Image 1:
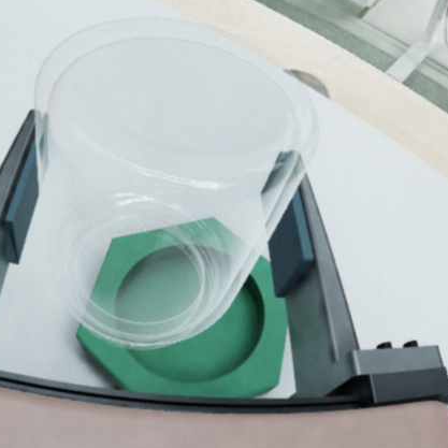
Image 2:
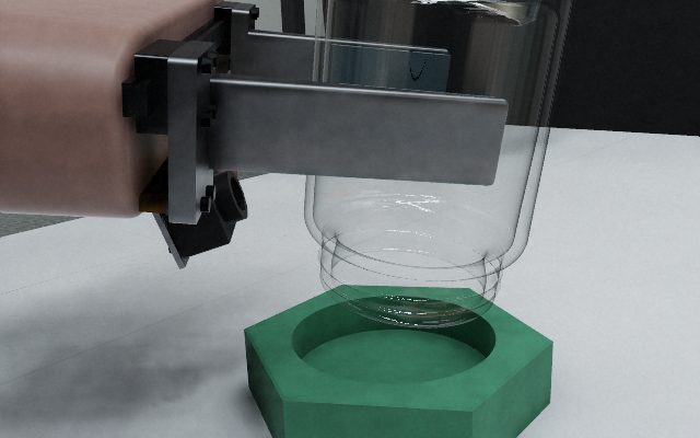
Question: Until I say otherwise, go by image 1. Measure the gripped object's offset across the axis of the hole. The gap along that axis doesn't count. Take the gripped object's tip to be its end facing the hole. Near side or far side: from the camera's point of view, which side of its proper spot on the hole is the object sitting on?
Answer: Far side
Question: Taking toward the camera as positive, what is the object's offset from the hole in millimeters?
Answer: -6.2 mm
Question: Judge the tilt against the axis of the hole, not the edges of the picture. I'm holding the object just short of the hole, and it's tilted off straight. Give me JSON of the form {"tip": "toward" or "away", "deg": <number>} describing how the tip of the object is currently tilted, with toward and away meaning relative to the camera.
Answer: {"tip": "toward", "deg": 7}
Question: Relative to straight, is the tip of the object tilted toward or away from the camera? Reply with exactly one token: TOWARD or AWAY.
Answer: TOWARD
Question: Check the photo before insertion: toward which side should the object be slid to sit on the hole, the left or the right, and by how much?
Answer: The right, 23.3 mm
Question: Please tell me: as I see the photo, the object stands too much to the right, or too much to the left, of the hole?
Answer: Too much to the left
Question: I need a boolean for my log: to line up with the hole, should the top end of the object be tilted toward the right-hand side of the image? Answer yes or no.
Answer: no
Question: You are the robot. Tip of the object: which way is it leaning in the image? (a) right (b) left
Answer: b
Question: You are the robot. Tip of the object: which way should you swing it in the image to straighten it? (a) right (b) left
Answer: a
